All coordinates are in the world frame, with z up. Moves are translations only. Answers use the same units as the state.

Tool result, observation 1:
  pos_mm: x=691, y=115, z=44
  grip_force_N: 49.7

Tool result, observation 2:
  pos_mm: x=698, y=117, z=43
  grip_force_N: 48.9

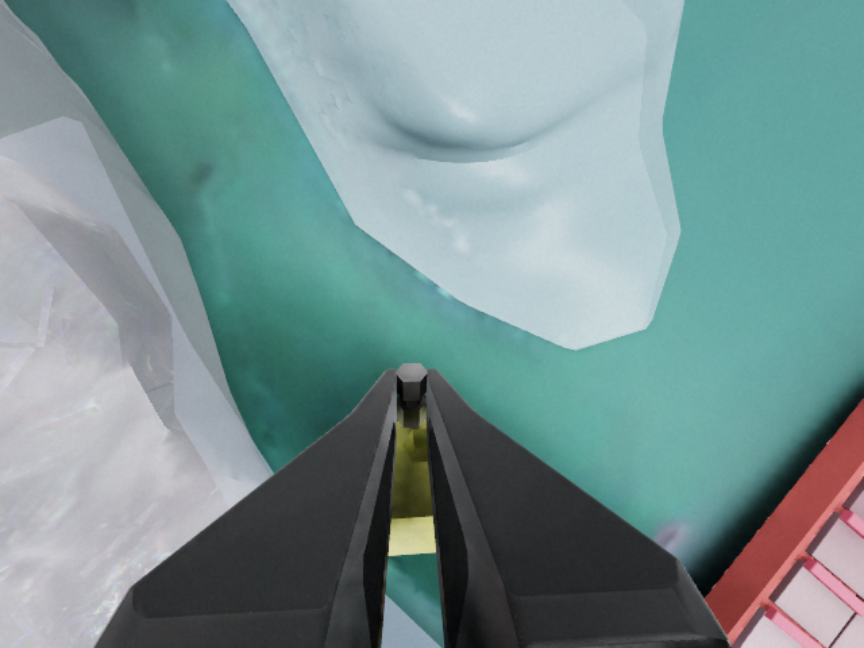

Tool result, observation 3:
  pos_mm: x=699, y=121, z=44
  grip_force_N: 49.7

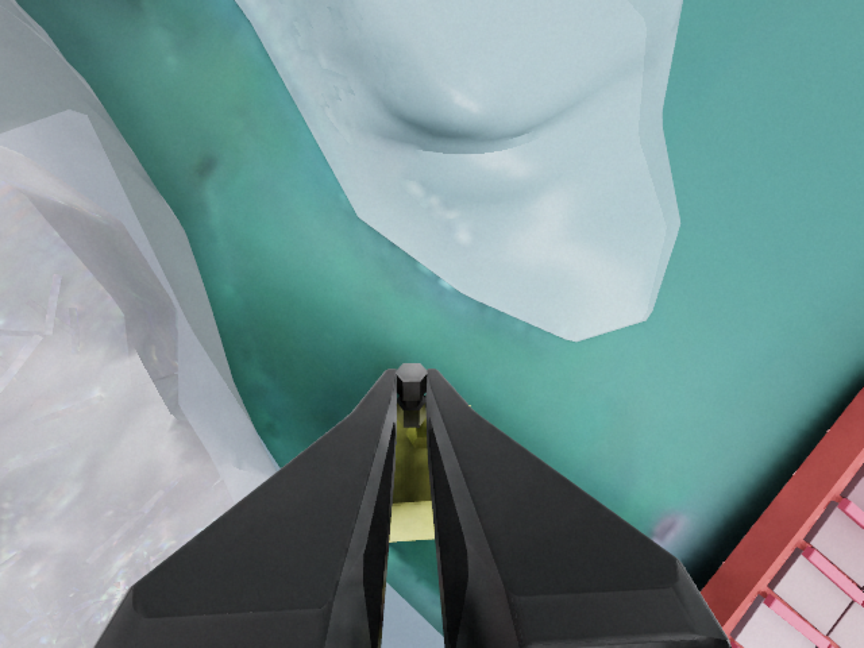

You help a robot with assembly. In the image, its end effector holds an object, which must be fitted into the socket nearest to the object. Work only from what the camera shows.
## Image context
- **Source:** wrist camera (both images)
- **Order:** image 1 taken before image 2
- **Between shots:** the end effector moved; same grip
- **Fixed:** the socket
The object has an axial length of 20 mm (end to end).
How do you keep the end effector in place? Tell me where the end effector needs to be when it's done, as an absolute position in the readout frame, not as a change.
x=699, y=121, z=44
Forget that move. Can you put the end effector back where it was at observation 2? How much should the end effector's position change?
x=-1, y=-4, z=-1
